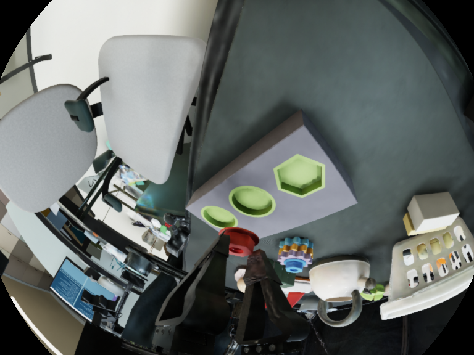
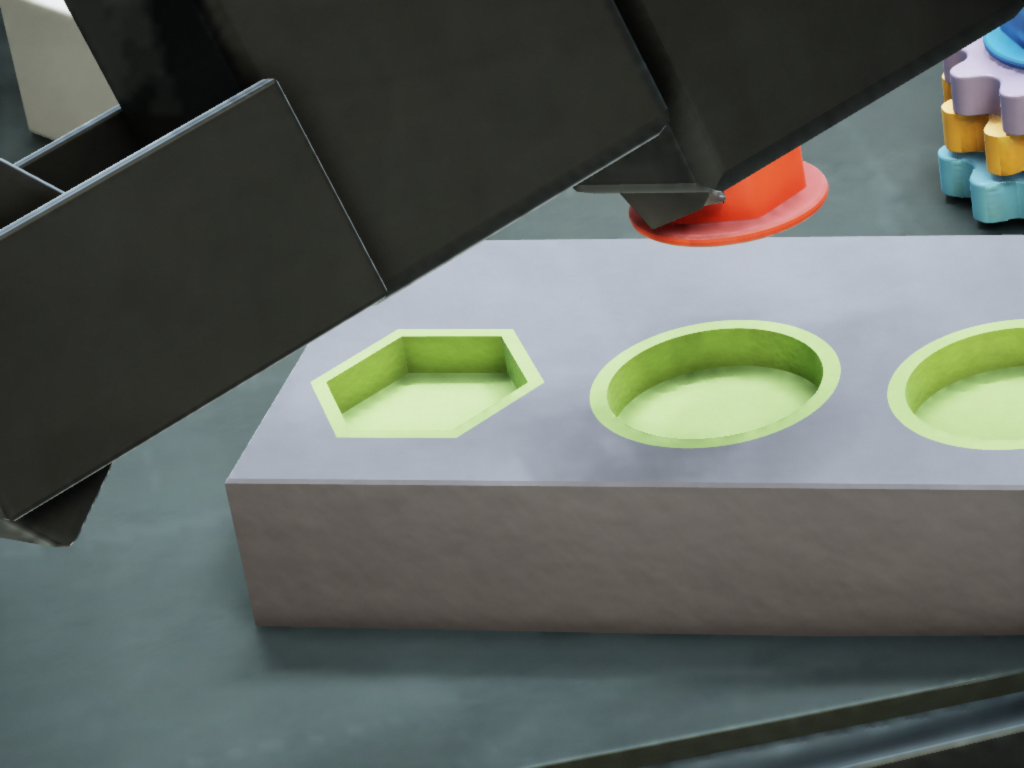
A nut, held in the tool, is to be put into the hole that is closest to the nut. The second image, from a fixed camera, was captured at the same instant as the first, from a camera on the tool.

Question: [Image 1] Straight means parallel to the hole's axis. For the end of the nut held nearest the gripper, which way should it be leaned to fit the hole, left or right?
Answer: left
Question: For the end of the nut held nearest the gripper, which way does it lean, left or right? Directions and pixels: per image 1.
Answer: right
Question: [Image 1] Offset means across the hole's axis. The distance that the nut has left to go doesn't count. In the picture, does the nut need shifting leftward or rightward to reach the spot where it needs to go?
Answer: It needs shifting rightward.
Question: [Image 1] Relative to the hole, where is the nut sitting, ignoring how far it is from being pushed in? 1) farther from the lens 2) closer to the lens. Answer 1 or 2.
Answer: 1
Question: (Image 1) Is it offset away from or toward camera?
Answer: Away
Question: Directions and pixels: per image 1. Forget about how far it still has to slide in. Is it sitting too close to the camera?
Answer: No
